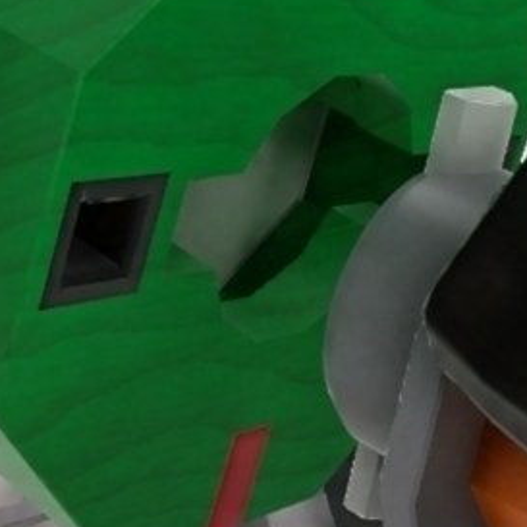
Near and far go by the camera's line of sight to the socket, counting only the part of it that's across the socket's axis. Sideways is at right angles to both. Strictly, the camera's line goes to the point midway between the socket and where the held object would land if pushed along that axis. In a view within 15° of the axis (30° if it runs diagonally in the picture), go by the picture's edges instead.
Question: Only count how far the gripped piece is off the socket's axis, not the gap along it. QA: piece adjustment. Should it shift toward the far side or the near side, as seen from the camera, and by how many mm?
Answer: Far side, 5 mm

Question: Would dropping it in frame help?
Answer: No

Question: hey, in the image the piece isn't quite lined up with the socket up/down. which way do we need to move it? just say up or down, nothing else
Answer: up

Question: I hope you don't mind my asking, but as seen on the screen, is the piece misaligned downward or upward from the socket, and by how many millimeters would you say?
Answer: Downward, 2 mm

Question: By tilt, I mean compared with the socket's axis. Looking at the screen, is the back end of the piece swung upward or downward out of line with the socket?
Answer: upward
